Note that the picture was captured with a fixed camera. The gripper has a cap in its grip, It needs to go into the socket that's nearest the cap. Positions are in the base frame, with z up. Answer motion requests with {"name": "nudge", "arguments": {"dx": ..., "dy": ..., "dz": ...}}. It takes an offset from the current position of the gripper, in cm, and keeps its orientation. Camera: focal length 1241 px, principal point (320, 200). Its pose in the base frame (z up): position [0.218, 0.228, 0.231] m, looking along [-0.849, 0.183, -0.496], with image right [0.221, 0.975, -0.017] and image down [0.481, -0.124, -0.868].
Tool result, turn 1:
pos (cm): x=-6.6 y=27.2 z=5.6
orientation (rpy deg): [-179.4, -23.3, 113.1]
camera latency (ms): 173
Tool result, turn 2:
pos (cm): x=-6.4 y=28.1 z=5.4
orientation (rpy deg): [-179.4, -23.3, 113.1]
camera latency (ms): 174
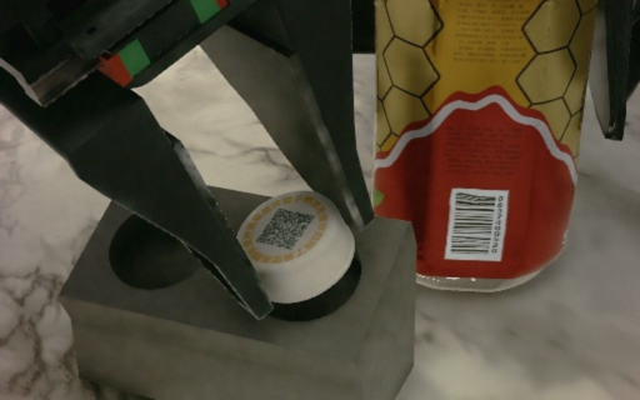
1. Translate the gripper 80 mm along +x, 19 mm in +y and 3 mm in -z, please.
{"name": "nudge", "arguments": {"dx": 8.0, "dy": 1.9, "dz": -0.3}}

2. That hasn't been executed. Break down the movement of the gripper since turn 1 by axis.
x=0.2 y=0.9 z=-0.2
